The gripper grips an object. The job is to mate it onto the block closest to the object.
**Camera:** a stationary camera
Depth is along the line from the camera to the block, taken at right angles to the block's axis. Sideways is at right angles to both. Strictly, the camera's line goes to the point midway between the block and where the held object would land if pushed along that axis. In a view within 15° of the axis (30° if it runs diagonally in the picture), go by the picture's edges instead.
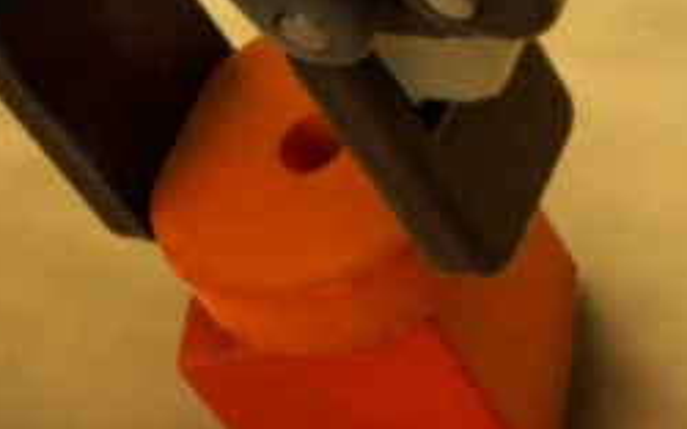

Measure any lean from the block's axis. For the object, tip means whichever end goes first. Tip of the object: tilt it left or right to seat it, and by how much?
Left by 3°
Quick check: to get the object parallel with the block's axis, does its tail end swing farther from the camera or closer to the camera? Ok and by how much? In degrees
farther, 4°
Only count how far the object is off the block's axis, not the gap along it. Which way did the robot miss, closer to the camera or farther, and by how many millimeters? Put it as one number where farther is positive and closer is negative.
-4 mm
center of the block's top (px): [320, 215]
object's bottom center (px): [359, 201]
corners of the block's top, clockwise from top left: [219, 123], [464, 69], [430, 317], [169, 368]
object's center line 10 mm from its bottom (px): [316, 143]
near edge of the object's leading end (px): [436, 313]
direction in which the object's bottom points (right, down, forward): [0.36, 0.60, 0.72]
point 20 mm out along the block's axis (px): [233, 86]
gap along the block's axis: 2 mm
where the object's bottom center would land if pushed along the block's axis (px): [367, 212]
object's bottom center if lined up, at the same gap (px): [312, 204]
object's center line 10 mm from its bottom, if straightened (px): [317, 136]
